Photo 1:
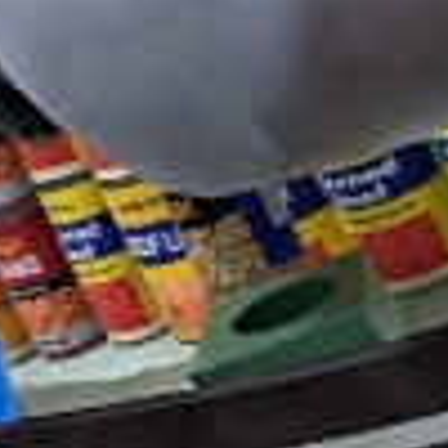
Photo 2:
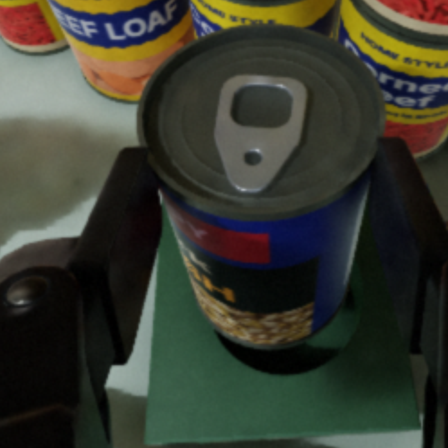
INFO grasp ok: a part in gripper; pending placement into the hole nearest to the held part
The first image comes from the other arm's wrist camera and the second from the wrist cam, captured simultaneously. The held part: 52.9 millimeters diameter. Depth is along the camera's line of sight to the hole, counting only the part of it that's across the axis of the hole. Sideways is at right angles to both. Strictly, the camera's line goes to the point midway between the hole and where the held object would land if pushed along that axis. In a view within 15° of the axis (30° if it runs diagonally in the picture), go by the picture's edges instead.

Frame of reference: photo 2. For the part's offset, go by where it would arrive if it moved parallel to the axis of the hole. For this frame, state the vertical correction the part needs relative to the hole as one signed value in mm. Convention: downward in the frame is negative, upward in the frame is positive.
-3.3 mm
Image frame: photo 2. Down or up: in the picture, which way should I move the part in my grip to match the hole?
down
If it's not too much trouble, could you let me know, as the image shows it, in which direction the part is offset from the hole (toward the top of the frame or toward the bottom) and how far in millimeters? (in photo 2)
Toward the top of the frame, 3.3 mm
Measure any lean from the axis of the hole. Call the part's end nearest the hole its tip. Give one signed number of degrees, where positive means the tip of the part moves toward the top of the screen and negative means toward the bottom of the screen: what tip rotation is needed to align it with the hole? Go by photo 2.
8
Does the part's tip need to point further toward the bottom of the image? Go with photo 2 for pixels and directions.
No
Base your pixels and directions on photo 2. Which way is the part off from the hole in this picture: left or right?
left
